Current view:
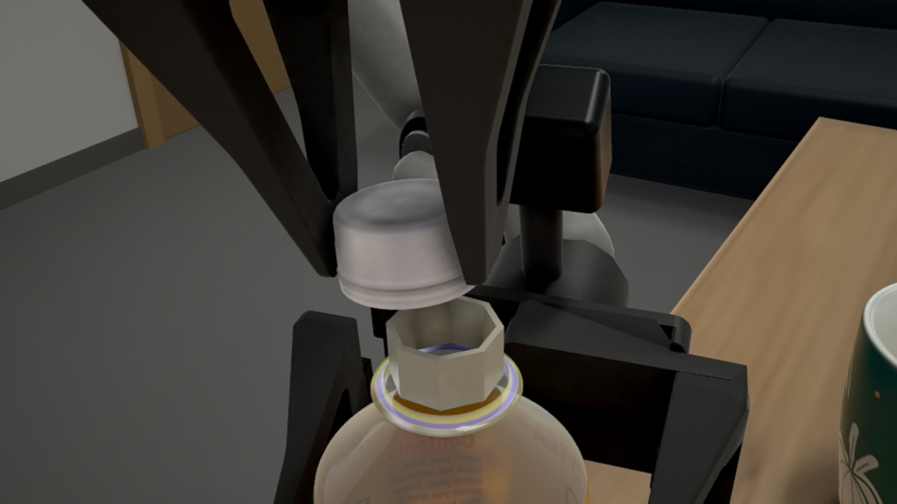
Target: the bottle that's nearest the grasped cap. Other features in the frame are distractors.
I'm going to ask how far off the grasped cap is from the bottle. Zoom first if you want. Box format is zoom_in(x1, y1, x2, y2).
zoom_in(230, 170, 540, 480)
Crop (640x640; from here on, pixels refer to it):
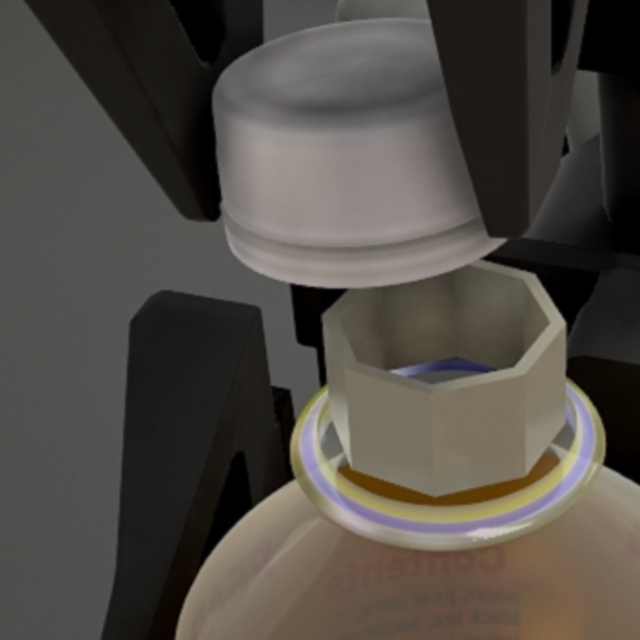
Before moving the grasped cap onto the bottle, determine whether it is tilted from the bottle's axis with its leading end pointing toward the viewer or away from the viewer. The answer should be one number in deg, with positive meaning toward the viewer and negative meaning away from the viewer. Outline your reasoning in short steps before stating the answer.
Leading end at (376, 215)
10 mm back along its center line: (365, 123)
If it were straight, that would be at (371, 127)
The difference has a component of 4.8 px away from the viewer
At about 4.93 px/mm, that's 4.8 / 4.93 = 1.0 mm
Its top leans asin(1.0 / 10) = 6° that way, so its leading end points toward the viewer
So: 6
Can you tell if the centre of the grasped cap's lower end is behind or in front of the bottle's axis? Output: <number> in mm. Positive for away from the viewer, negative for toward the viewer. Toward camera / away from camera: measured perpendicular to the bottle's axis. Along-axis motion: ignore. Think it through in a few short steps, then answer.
Leading end at (376, 215), bottle at (443, 319)
Gap along the axis ≈ 8.1 mm
Pushed straight on, it lands at (380, 283)
Its miss has a component of 39.1 px away from the viewer
Scale that way ≈ 5.65 px/mm
Offset = 39.1 / 5.65 = 6.9 mm
So: 6.9
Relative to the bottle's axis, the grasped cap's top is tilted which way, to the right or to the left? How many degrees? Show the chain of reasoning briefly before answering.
Leading end at (376, 215)
10 mm back along its center line: (365, 123)
If it were straight, that would be at (371, 127)
The difference has a component of 5.9 px to the left
At about 10.37 px/mm, that's 5.9 / 10.37 = 0.6 mm
Its top leans asin(0.6 / 10) = 3° that way, so its leading end points to the right
So: 3° left
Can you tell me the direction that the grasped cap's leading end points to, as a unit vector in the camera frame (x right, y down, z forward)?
[0.09, 0.90, 0.42]
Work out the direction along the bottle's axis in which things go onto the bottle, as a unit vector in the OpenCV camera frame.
[0.03, 0.86, 0.50]
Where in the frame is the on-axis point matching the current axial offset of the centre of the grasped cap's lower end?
(440, 250)
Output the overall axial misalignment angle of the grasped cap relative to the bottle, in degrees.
6
